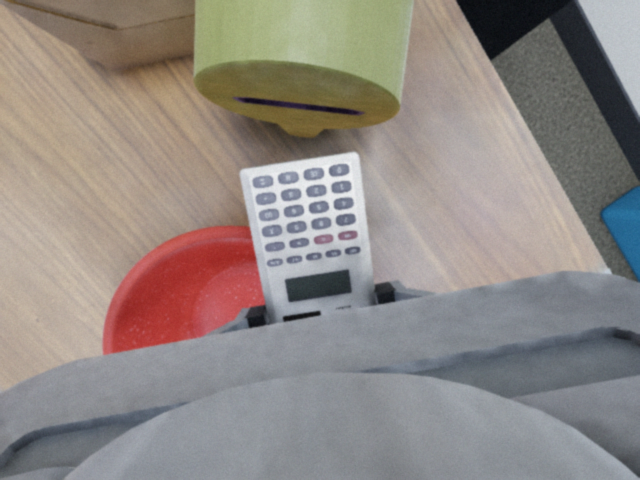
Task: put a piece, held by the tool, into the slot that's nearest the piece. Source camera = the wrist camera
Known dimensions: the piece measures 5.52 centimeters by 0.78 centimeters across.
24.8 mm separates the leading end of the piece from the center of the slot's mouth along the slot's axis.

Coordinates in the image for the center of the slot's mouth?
(299, 106)
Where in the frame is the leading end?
(298, 160)
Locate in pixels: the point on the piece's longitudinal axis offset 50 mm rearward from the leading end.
(315, 264)
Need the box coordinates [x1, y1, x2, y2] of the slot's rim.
[240, 98, 359, 114]
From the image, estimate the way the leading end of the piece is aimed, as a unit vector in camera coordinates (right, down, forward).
[-0.15, -0.97, -0.19]
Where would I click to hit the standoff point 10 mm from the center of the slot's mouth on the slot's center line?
(297, 128)
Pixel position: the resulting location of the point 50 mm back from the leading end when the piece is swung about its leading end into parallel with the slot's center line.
(290, 265)
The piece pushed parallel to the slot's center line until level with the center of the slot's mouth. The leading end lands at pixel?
(303, 103)
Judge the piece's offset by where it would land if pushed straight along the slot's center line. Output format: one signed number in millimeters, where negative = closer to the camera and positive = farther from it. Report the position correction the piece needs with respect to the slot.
5.5
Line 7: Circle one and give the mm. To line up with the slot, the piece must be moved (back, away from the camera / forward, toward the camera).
Back, away from the camera, 5.5 mm
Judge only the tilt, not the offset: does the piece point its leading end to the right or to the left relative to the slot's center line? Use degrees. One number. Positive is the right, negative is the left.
-14
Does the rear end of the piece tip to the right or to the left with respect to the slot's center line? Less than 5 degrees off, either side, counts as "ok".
right
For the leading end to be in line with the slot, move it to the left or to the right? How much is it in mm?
left, 1.5 mm
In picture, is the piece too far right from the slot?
Yes
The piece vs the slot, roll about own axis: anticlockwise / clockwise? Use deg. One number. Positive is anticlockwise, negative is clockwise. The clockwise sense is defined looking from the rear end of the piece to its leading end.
0
